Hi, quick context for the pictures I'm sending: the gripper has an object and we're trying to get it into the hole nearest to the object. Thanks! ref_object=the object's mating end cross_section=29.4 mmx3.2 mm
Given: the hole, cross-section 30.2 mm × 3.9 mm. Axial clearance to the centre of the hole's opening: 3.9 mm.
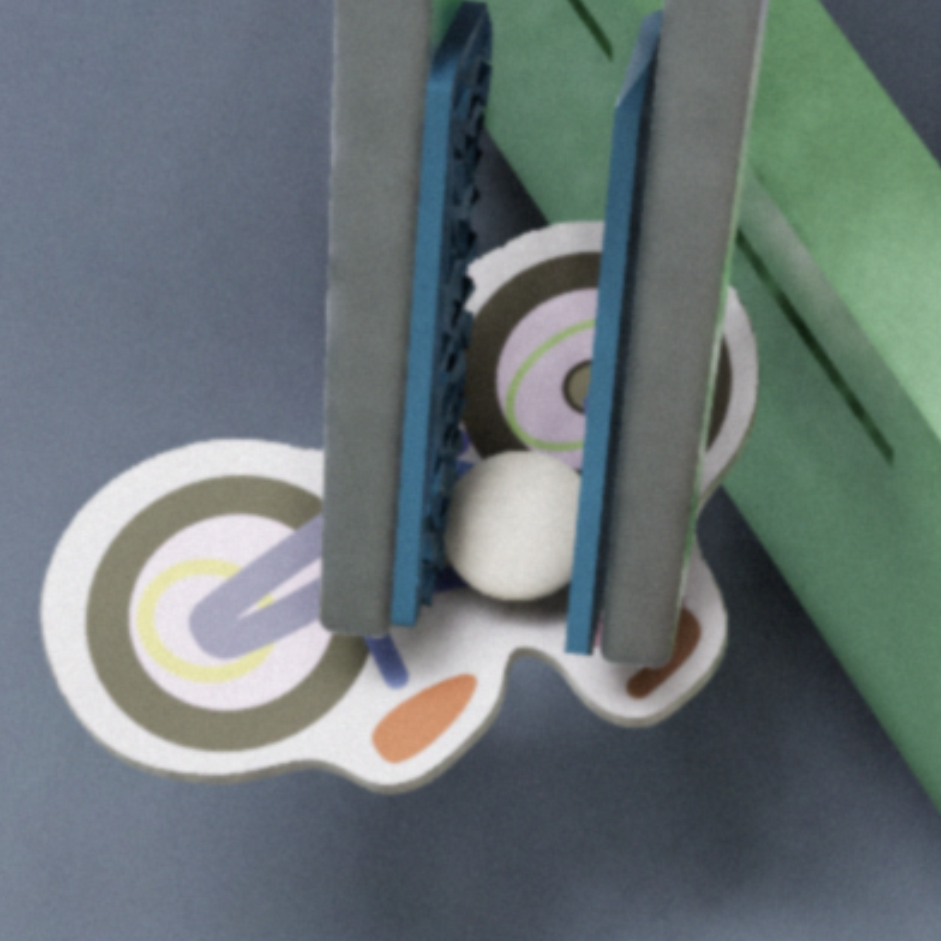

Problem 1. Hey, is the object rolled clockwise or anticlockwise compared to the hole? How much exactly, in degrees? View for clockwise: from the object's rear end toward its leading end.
Clockwise, 8°
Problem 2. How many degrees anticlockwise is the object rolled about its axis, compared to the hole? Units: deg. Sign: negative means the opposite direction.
-8
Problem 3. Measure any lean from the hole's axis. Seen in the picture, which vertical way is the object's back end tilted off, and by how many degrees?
Down, 2°
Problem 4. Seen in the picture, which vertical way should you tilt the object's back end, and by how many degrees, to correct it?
Up, 2°
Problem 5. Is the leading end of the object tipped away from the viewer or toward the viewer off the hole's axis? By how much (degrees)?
Toward, 3°
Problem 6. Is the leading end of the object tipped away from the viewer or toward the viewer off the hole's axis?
Toward
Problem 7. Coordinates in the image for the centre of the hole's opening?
[809, 340]
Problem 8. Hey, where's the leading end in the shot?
[736, 295]
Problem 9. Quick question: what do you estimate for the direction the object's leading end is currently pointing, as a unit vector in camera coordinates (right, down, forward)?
[0.82, -0.47, 0.31]
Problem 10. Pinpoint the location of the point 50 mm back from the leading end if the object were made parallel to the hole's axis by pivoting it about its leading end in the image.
[255, 544]
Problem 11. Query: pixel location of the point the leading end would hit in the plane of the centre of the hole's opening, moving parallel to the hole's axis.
[771, 277]
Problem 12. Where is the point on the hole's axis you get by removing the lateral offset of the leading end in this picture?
[774, 359]
